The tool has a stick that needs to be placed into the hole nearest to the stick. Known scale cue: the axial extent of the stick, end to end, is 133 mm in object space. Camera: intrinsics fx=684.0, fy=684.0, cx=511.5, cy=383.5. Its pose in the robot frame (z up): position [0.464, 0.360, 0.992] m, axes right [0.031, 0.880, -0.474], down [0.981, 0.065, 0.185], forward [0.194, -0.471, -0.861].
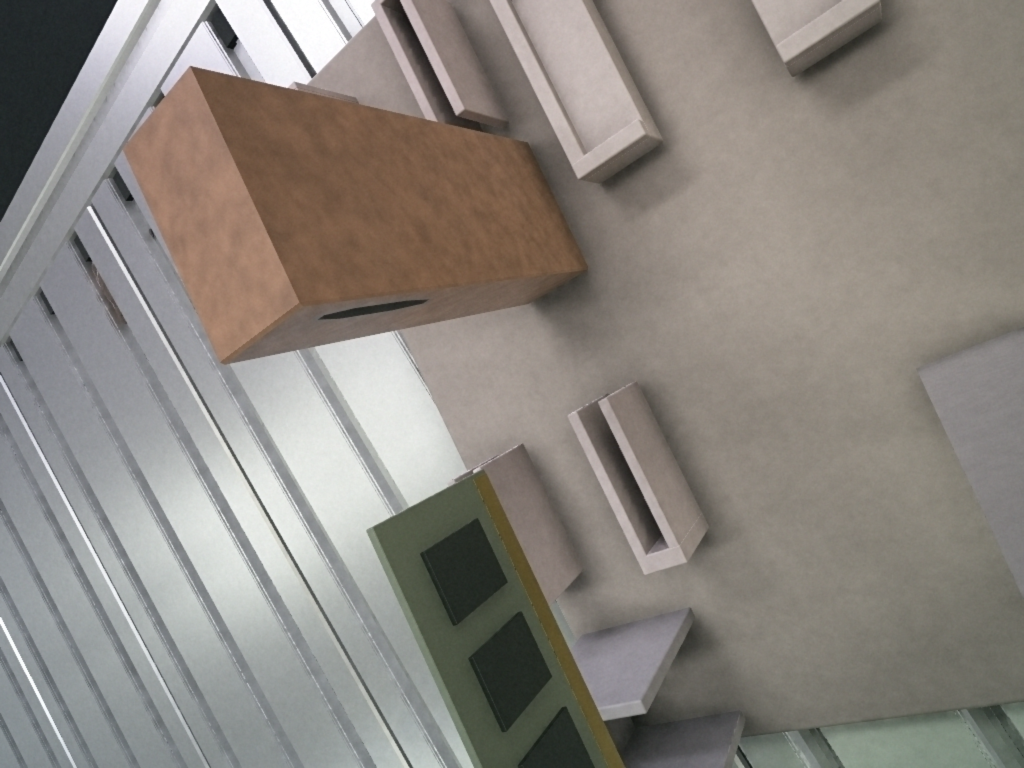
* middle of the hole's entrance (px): [378, 308]
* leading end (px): [431, 495]
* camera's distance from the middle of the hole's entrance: 11.4 cm
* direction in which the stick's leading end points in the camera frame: [-0.43, -0.90, 0.07]
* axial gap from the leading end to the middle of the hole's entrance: 30 mm
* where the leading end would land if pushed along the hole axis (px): [339, 298]
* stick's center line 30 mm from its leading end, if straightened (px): [525, 698]
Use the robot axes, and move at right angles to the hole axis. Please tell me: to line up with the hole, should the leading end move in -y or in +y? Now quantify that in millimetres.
-y, 6 mm
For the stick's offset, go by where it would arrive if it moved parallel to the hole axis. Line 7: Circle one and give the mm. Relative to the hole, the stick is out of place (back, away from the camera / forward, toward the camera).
Forward, toward the camera, 16 mm
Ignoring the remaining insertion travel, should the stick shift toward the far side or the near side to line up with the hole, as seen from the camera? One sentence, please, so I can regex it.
It should shift toward the far side.
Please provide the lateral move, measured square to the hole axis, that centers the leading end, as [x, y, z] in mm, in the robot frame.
[2.9, -5.7, -15.2]
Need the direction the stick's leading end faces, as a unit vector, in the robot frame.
[-0.88, -0.47, -0.02]
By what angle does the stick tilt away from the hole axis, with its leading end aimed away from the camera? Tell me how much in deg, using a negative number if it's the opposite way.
1
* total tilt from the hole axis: 1°
